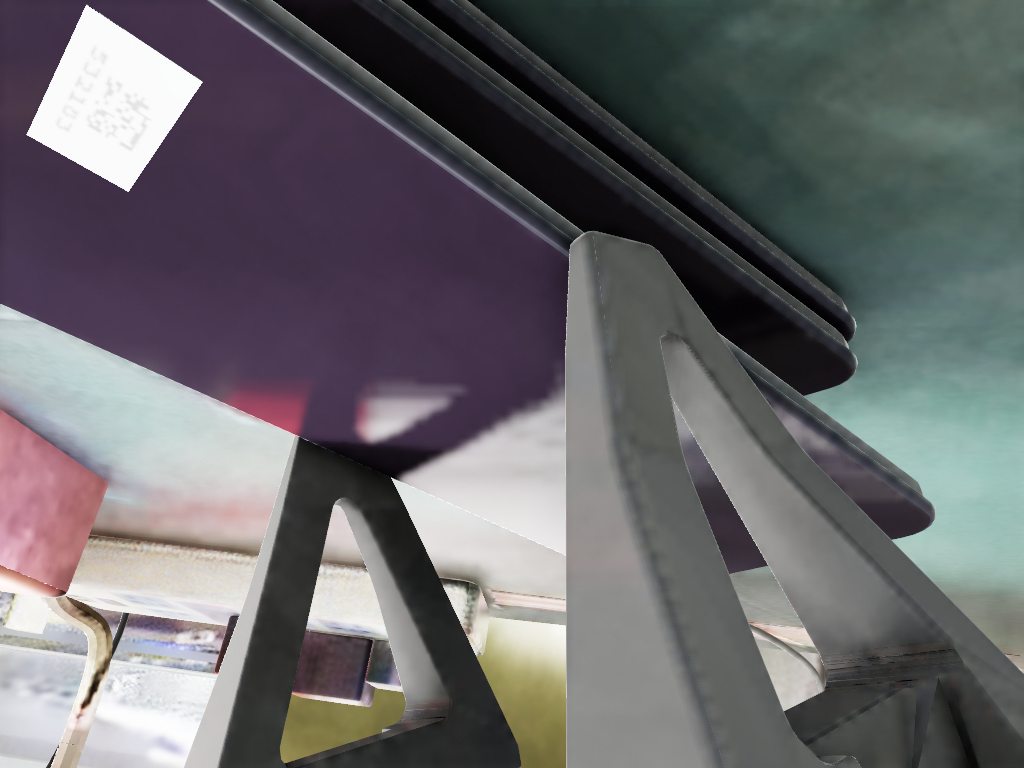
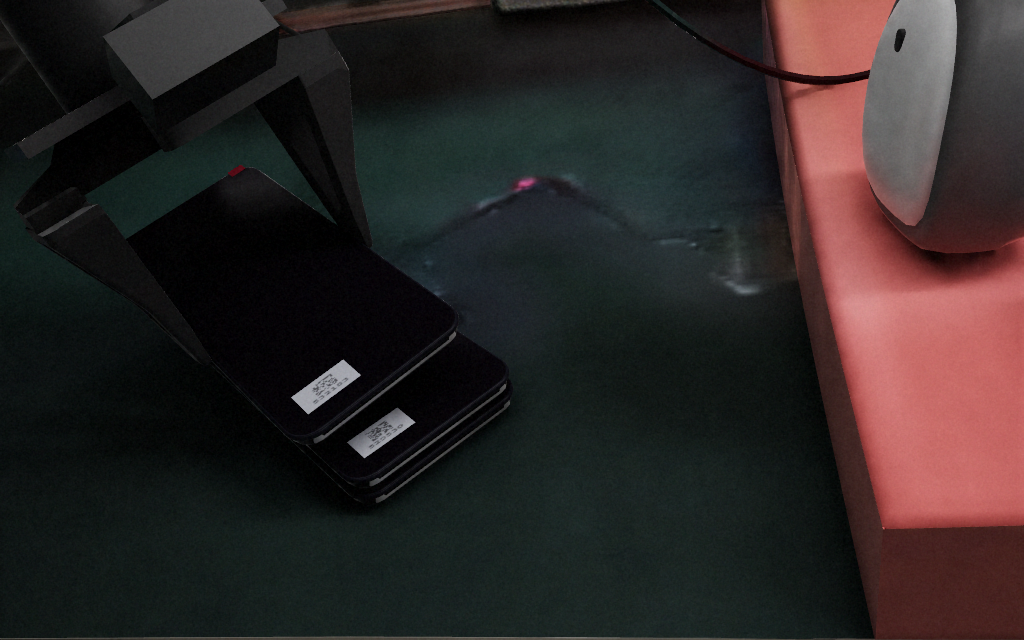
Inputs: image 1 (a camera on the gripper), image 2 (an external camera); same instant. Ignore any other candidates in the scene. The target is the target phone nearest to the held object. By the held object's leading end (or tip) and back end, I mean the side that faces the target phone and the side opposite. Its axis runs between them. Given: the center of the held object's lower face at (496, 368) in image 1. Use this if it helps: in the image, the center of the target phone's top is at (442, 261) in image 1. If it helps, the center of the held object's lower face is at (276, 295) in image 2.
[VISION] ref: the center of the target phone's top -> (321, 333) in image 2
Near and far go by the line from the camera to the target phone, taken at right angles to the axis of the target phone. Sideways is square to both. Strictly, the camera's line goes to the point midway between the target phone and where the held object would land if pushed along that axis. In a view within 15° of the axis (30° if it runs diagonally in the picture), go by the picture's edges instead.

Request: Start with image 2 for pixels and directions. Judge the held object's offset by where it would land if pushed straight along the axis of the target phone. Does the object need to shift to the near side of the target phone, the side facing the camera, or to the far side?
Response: near

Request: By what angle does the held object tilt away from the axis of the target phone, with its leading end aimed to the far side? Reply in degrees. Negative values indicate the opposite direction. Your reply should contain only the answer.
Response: +4.3

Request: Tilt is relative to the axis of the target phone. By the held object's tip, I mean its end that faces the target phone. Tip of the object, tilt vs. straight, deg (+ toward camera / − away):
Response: -4.3°

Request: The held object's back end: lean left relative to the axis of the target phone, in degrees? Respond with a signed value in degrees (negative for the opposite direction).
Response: +3.6

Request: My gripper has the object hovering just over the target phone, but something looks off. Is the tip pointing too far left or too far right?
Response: Too far right.

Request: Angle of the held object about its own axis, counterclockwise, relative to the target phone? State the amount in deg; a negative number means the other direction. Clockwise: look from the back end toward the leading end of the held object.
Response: -0.7
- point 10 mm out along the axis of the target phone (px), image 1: (433, 307)
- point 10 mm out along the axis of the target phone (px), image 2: (313, 315)
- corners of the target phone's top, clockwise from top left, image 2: (156, 304), (296, 222), (520, 369), (355, 489)
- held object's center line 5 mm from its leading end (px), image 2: (272, 287)
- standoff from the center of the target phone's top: 20.6 mm
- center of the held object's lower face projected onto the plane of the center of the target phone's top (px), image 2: (292, 333)
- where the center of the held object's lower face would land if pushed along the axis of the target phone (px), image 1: (512, 271)
